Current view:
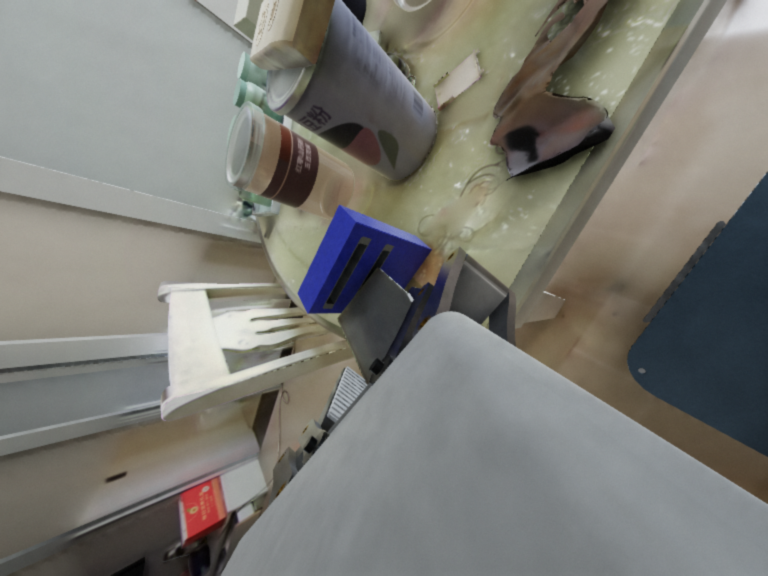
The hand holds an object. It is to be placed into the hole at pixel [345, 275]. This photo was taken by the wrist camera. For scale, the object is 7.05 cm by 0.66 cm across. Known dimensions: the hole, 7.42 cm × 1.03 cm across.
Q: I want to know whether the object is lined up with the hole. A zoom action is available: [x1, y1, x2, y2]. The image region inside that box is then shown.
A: [280, 210, 450, 380]
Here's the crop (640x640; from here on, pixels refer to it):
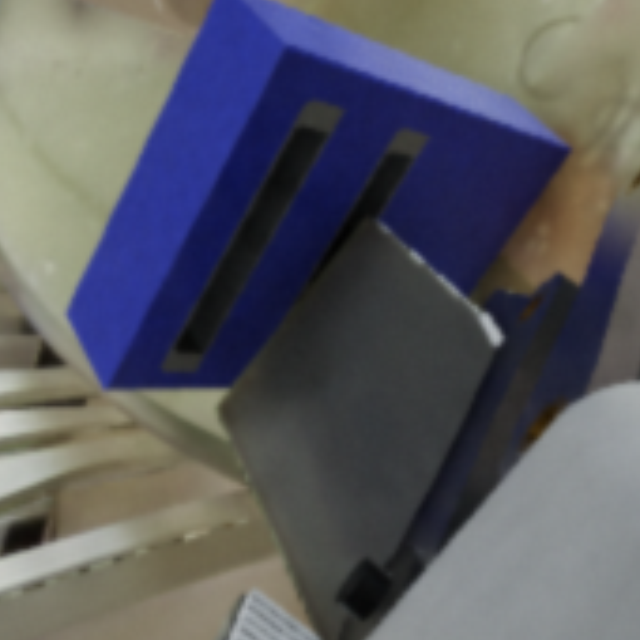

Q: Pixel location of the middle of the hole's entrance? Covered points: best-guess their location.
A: (246, 248)

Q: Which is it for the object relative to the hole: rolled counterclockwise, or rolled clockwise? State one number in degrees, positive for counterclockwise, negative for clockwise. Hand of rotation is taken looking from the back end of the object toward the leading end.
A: -16

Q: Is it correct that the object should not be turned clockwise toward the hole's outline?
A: Yes

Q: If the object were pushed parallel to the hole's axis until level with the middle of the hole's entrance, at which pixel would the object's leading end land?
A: (282, 298)

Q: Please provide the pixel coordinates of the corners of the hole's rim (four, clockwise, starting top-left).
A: (297, 124), (328, 133), (202, 353), (171, 352)

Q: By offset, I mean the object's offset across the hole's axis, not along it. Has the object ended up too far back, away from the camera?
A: Yes

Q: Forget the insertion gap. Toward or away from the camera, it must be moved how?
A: Toward the camera

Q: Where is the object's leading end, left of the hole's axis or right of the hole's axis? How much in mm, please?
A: 0 mm

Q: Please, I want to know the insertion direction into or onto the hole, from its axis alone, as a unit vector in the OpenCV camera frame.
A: [-0.53, -0.64, 0.56]

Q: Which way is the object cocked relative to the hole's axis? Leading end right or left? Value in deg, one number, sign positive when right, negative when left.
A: 0

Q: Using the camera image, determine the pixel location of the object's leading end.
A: (296, 317)

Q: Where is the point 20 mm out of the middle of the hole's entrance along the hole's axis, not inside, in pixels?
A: (281, 297)

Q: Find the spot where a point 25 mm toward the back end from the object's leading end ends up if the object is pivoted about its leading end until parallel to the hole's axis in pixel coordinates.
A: (340, 378)

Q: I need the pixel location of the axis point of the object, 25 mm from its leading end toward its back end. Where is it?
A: (326, 359)

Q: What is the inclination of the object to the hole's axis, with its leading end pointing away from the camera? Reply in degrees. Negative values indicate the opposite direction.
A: 21

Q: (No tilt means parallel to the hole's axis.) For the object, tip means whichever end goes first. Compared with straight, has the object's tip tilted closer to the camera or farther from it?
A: Farther from the camera.

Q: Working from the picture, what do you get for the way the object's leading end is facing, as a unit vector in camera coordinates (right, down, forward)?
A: [-0.40, -0.41, 0.82]

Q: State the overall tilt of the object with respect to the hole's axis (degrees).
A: 21
